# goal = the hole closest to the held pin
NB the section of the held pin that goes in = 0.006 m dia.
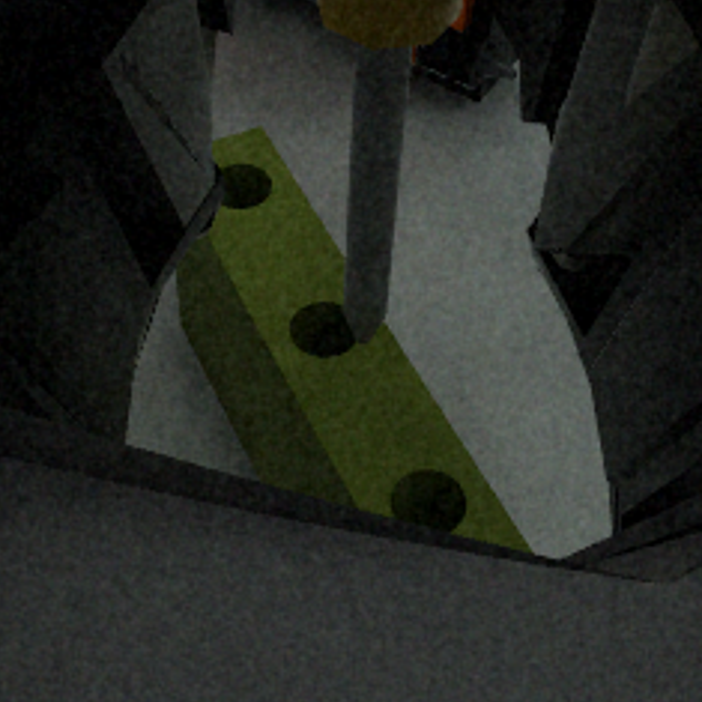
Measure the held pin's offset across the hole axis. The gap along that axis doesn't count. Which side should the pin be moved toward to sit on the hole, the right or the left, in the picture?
left
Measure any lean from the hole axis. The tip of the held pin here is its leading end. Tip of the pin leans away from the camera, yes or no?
Yes
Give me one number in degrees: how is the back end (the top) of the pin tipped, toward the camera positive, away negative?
+2.7°
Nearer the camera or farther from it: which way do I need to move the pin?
Farther from it.
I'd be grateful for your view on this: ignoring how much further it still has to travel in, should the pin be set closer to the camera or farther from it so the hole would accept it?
farther
